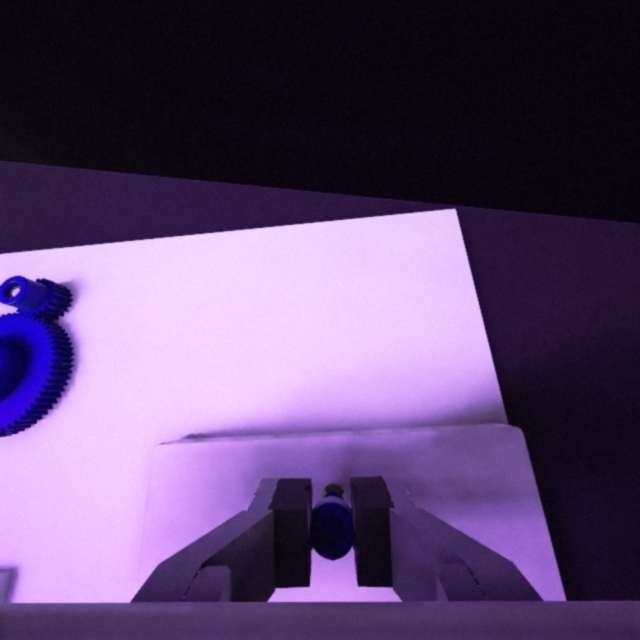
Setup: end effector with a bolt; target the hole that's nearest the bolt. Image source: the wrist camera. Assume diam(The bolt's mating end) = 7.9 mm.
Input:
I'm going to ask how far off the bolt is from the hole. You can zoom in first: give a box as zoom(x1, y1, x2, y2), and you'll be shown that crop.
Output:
zoom(270, 450, 380, 560)
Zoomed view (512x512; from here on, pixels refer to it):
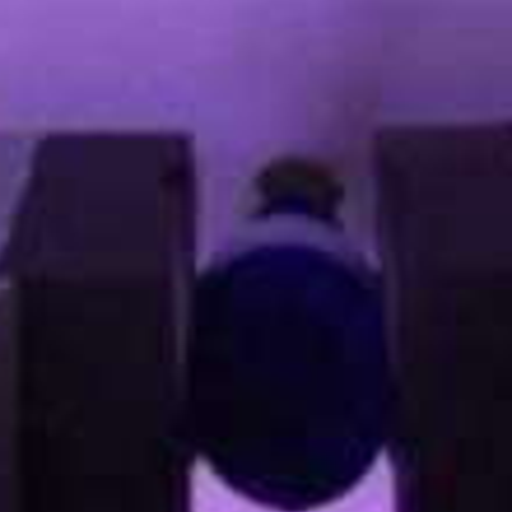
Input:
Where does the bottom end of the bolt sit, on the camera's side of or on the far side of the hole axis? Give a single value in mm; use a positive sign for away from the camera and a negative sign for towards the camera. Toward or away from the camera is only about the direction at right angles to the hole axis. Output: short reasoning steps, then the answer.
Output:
Leading end at (296, 251), hole at (296, 218)
Gap along the axis ≈ 6.3 mm
Pushed straight in, it lands at (298, 222)
Its miss has a component of 3.4 px away from the camera
Scale that way ≈ 13.95 px/mm
Offset = 3.4 / 13.95 = 0.2 mm
Answer: 0.2
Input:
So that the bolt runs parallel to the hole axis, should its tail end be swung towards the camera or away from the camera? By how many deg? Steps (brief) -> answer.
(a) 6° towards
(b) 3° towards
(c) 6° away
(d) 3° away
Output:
If it were straight, the bolt would be seen about 18° from end-on
It's seen about 12° from end-on
Its tail end leans 18 - 12 = 6° towards the camera, so its leading end points away from the camera
Answer: c
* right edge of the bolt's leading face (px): (348, 259)
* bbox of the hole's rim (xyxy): [242, 156, 351, 281]
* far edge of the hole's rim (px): (291, 281)
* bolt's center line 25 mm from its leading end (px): (288, 357)
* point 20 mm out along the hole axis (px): (287, 323)
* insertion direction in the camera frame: [0.08, 0.29, 0.95]
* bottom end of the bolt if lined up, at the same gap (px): (294, 247)
